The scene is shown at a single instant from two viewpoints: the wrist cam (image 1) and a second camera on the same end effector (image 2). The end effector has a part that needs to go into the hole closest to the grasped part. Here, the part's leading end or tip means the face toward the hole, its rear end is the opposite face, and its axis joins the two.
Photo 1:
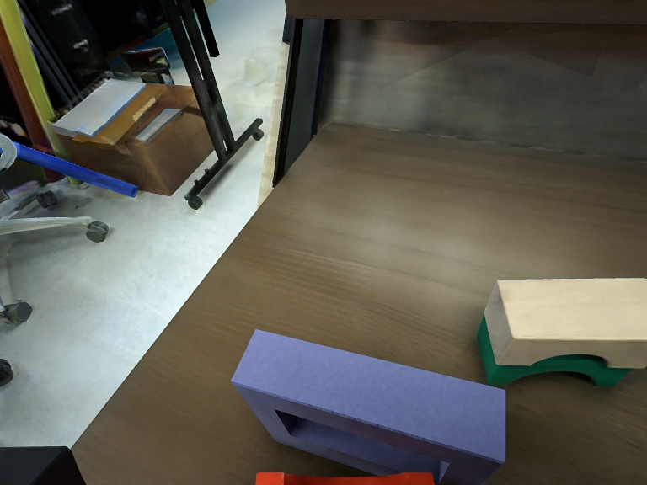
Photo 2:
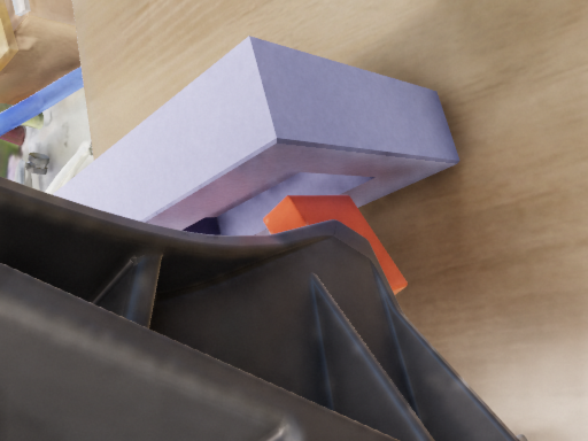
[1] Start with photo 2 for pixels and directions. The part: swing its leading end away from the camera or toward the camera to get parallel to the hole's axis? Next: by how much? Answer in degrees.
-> 8° toward

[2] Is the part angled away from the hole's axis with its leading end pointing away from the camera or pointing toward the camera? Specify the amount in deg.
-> 8° away

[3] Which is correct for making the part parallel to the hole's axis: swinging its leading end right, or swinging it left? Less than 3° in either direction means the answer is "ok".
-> Right

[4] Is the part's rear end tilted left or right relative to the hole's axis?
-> Right

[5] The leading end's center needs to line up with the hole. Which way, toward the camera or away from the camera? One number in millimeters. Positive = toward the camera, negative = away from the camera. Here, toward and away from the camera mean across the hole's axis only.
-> 0.2

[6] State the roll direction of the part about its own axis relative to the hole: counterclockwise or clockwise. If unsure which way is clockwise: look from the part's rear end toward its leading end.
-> Clockwise

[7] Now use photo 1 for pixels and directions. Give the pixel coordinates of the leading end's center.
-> (343, 475)

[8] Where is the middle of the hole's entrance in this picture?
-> (358, 447)

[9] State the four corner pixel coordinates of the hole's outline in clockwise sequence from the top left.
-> (274, 409), (450, 463), (438, 483), (290, 435)

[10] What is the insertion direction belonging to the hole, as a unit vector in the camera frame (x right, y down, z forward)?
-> [0.30, -0.72, 0.62]

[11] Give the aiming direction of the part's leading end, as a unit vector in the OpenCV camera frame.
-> [0.01, -0.80, 0.60]

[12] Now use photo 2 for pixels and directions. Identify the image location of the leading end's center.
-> (247, 260)

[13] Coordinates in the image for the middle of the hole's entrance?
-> (250, 218)

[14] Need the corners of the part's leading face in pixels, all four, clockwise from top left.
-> (148, 325), (287, 193), (348, 193), (218, 308)

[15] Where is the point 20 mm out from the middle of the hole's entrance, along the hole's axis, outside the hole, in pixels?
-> (267, 288)

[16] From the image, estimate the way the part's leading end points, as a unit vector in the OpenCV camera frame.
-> [-0.51, -0.81, 0.31]

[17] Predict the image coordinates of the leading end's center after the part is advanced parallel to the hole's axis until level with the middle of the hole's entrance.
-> (237, 221)

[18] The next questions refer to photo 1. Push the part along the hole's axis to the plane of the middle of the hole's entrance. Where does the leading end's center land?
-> (351, 443)

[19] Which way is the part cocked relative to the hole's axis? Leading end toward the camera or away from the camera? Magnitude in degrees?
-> 4° toward

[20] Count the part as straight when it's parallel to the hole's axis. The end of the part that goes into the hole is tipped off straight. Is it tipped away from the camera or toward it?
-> toward
